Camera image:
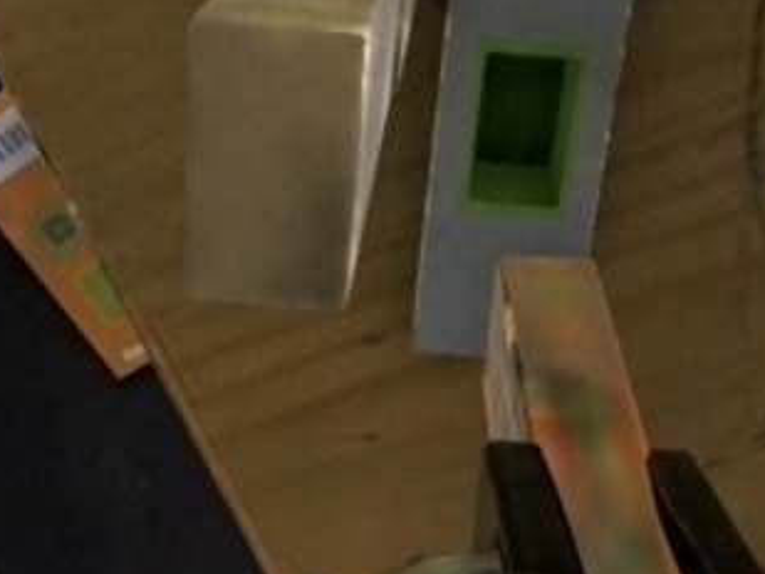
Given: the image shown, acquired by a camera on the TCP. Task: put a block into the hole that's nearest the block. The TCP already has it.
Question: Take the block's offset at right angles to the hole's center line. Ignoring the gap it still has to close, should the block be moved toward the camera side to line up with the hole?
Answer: Yes
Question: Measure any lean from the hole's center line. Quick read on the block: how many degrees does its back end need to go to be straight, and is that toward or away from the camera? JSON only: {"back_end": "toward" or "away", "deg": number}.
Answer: {"back_end": "toward", "deg": 9}
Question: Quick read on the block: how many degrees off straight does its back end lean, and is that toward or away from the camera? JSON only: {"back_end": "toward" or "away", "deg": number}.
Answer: {"back_end": "away", "deg": 9}
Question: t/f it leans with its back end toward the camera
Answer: false
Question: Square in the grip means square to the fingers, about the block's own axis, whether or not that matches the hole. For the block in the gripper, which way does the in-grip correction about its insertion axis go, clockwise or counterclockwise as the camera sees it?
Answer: clockwise
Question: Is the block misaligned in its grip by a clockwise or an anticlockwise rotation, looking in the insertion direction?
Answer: Anticlockwise
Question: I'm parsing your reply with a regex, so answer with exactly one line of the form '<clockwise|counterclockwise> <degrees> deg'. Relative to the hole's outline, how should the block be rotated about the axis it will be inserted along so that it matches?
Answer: clockwise 2 deg
